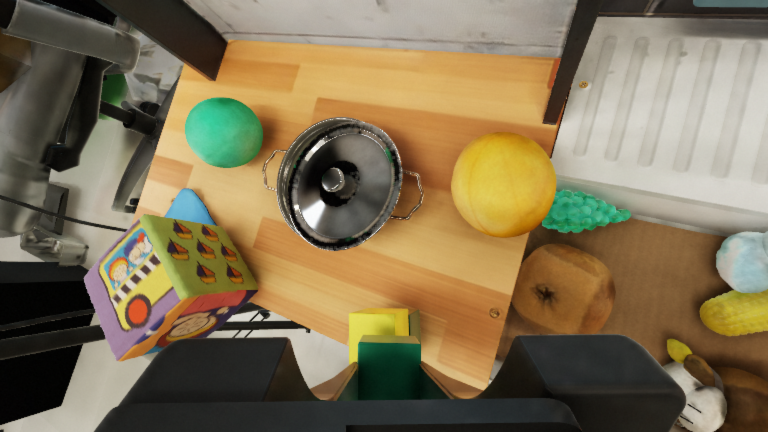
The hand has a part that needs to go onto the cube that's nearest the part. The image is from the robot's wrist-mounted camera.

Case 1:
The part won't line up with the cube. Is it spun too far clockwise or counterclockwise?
It's spun 2° too far clockwise.
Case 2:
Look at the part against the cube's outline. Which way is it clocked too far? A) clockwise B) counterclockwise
A
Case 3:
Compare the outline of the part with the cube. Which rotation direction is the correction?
Counterclockwise
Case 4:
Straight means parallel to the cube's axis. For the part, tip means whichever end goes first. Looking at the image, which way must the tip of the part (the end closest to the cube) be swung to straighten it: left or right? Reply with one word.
right
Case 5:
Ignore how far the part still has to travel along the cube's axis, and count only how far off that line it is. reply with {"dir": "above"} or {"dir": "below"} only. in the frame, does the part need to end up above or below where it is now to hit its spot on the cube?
{"dir": "above"}
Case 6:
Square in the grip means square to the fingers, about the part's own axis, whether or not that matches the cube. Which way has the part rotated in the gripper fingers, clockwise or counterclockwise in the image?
Clockwise
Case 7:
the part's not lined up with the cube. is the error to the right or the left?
to the right
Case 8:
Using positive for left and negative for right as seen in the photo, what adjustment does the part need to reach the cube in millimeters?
+13.5 mm
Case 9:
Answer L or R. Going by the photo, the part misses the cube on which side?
R
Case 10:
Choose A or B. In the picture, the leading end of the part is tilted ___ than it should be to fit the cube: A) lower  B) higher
A
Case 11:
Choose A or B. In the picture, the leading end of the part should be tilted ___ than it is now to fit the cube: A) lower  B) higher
B
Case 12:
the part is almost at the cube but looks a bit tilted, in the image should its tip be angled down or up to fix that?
its tip should be angled up.
